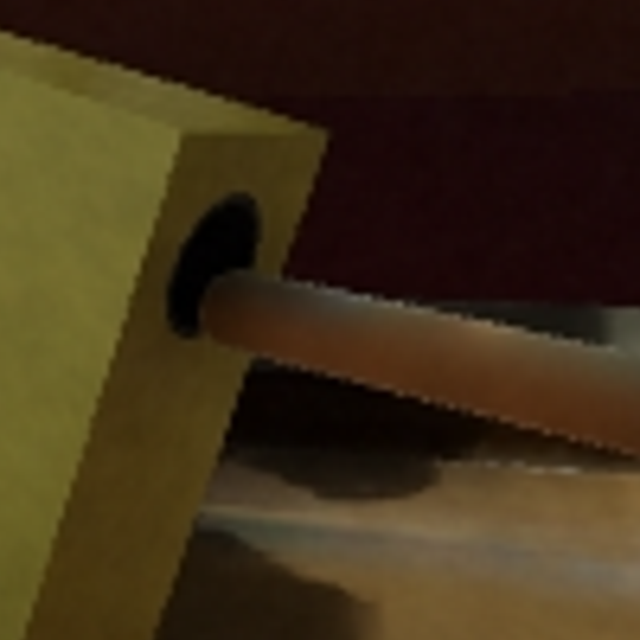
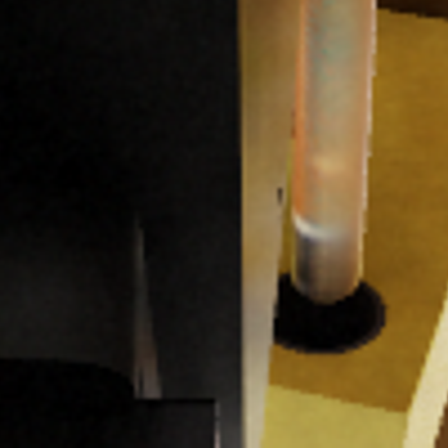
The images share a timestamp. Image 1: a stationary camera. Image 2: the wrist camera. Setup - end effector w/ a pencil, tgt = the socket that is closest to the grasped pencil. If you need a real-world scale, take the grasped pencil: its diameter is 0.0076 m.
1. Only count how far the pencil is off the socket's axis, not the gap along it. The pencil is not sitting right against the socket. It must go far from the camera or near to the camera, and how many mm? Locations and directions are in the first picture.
Near to the camera, by 1.2 mm.

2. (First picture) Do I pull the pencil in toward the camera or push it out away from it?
Pull it in toward the camera, 1.2 mm.

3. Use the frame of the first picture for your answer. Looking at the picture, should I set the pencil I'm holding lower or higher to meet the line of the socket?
higher

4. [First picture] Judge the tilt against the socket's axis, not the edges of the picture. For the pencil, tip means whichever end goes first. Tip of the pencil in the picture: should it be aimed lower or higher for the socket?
higher
